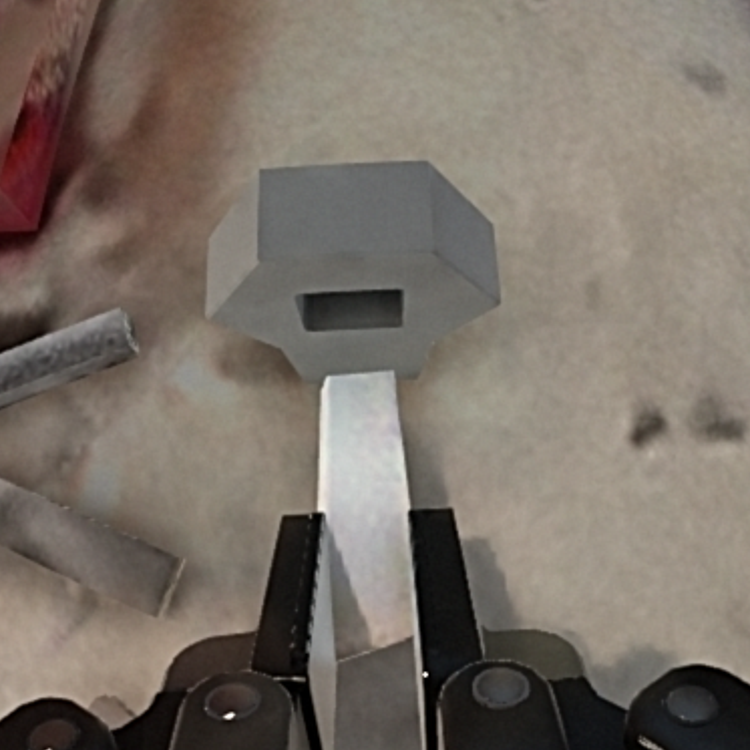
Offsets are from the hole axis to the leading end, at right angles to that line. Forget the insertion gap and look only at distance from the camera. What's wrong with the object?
Too far from the camera.

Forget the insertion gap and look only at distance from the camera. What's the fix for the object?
Move it toward the camera.

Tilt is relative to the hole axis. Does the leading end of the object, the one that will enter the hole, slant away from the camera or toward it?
toward

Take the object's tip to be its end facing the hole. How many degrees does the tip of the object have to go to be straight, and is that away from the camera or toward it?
2°, away from the camera
